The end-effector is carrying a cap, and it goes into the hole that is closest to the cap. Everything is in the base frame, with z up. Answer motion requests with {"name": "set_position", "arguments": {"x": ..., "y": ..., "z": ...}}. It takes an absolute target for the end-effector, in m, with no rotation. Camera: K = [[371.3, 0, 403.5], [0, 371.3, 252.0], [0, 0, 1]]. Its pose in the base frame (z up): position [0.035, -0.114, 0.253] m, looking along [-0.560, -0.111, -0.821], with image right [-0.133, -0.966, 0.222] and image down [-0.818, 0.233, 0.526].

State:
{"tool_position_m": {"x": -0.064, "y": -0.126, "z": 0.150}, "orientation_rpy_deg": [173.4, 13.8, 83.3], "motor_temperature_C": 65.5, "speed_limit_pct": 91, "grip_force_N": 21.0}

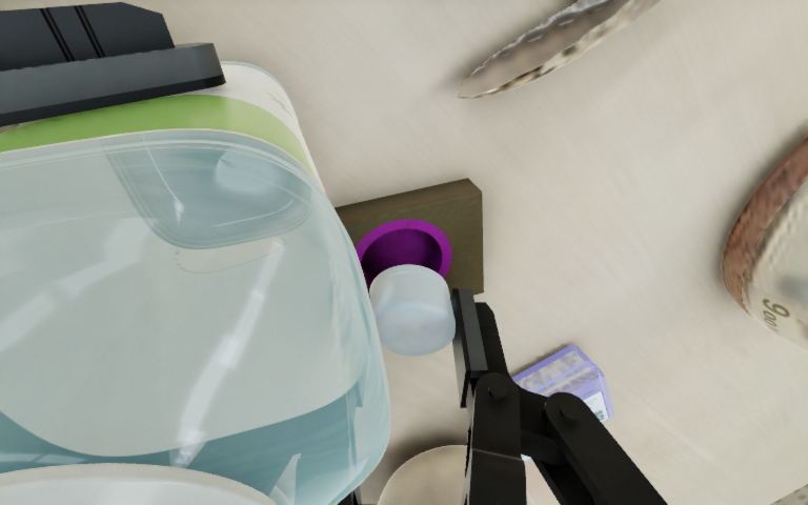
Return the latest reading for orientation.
[173.4, 13.8, 83.3]

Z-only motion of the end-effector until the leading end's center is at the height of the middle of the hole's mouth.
{"name": "set_position", "arguments": {"x": -0.064, "y": -0.126, "z": 0.138}}
